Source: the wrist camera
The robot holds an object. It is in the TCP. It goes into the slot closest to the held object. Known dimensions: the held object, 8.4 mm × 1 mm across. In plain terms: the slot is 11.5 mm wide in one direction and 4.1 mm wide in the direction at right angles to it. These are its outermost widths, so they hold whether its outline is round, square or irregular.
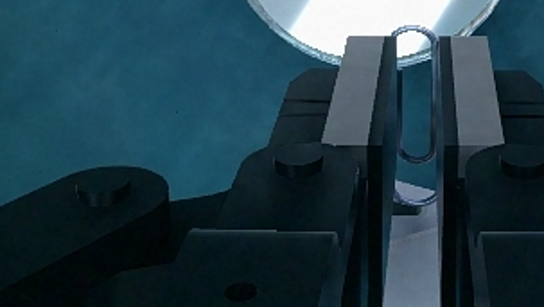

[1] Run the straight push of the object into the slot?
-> Not yet. Turn the object 7° counterclockwise, as seen from its tail end. Move the object 4.9 mm left and 1.8 mm to the far side. Then push it straight in.
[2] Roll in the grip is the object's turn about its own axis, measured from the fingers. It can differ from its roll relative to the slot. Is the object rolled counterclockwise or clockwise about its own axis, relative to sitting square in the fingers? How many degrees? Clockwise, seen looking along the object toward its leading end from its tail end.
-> 6° clockwise
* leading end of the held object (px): [415, 206]
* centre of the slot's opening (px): [382, 208]
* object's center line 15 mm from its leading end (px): [416, 113]
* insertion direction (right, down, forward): [-0.03, 0.94, 0.33]
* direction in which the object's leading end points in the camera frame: [-0.02, 0.94, 0.34]
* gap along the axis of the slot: 1.3 mm
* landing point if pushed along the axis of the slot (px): [415, 214]
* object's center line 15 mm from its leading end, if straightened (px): [416, 113]
